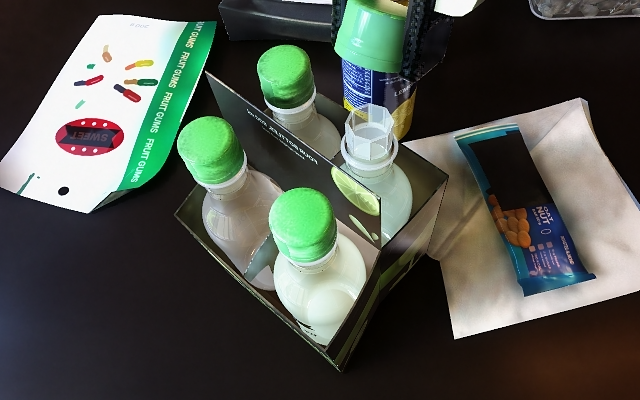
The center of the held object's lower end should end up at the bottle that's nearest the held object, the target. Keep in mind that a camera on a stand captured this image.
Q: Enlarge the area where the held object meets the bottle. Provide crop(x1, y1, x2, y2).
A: crop(260, 0, 470, 210)
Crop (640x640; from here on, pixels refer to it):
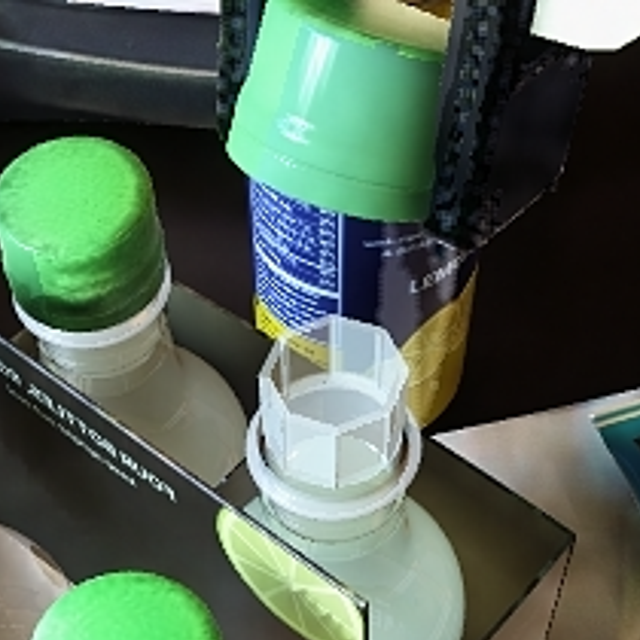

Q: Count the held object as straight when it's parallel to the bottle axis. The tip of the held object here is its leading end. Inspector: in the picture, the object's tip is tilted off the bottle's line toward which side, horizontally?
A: Left

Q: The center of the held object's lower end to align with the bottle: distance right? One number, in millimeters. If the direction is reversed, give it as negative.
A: 0

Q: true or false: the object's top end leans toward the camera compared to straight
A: false

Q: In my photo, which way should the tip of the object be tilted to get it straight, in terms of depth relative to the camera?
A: Away from the camera

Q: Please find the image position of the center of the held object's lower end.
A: (334, 175)

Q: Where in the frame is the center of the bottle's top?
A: (333, 372)

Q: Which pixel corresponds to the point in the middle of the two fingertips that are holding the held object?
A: (390, 162)

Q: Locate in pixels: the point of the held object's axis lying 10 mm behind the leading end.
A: (361, 87)

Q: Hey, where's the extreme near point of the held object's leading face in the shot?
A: (351, 216)

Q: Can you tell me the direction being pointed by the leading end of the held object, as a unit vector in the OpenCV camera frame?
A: [-0.23, 0.78, 0.58]

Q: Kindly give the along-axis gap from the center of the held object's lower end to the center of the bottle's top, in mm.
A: 36

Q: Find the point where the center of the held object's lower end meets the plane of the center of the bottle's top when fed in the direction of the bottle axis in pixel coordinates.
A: (333, 370)

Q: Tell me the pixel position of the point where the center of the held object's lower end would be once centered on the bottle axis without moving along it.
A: (335, 178)

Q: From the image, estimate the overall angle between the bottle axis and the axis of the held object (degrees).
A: 32
